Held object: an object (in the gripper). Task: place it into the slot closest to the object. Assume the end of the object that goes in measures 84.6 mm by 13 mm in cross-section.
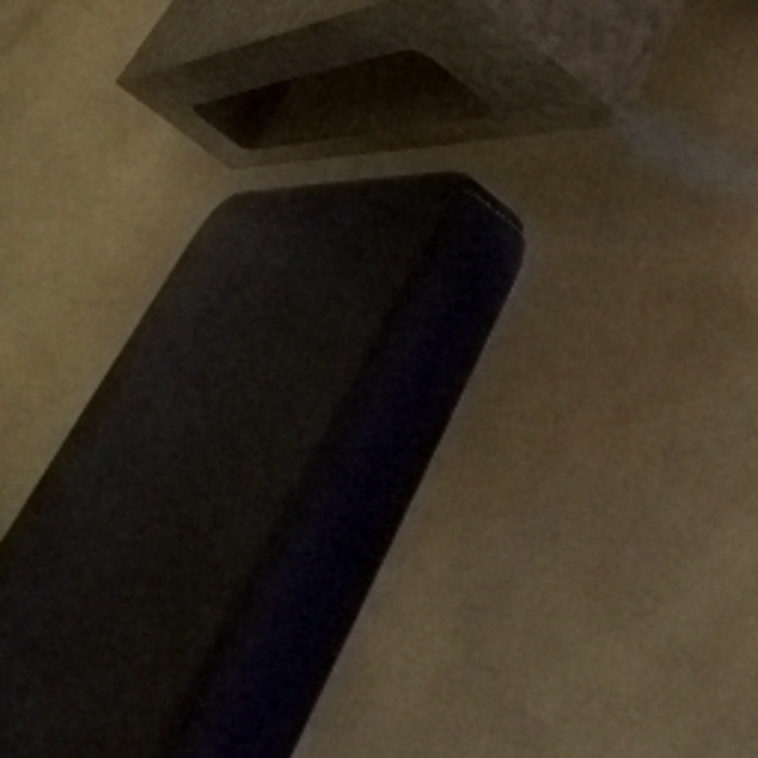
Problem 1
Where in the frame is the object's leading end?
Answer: (358,196)

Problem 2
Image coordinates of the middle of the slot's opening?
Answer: (316,108)

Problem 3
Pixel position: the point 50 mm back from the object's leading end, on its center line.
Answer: (166,540)

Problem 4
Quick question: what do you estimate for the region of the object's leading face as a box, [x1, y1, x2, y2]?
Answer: [236, 161, 524, 222]

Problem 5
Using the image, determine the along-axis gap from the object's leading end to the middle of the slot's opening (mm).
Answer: 8.8 mm

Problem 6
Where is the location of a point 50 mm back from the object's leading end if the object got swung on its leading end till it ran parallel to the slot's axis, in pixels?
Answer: (163,538)

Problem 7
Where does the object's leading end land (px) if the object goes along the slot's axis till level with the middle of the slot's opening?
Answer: (388,144)

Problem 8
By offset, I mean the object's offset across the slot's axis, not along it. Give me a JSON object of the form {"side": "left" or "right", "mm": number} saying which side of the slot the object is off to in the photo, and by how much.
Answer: {"side": "right", "mm": 12.0}

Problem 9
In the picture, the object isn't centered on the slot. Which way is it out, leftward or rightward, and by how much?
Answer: Rightward, 12.0 mm

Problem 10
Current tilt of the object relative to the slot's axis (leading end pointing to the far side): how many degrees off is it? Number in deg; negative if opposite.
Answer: +1

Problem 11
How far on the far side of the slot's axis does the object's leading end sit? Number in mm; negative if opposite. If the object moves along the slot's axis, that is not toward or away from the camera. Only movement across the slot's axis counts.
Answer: -3.2

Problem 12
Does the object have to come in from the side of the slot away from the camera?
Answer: No

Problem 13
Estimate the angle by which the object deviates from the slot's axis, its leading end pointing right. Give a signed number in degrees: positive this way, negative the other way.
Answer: -1
